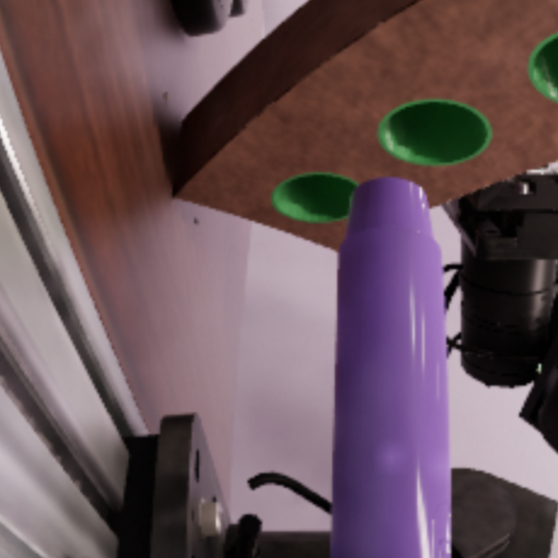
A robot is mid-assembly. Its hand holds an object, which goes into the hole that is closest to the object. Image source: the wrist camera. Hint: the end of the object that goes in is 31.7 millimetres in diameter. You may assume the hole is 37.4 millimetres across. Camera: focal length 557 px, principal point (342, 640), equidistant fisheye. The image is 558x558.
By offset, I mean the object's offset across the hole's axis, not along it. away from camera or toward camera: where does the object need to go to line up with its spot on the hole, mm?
away from camera, 10.1 mm
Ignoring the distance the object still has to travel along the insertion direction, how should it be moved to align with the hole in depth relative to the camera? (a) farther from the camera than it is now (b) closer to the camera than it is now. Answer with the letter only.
a
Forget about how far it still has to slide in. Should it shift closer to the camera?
No
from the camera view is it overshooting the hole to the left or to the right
to the left
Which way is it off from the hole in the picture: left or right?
Left
